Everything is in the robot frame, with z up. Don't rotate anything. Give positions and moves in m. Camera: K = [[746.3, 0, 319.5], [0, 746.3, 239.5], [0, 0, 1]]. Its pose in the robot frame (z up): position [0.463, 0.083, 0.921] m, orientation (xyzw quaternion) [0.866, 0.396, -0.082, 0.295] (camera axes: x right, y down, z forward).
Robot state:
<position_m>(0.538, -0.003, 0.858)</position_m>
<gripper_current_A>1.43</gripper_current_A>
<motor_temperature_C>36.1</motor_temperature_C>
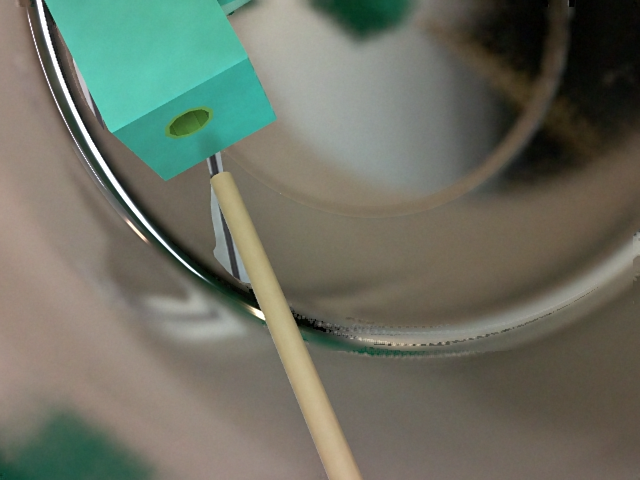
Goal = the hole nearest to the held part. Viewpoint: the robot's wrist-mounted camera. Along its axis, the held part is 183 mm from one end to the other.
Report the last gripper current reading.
1.43 A

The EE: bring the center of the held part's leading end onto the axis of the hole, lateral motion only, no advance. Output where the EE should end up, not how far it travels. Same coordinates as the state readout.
(0.537, -0.001, 0.860)
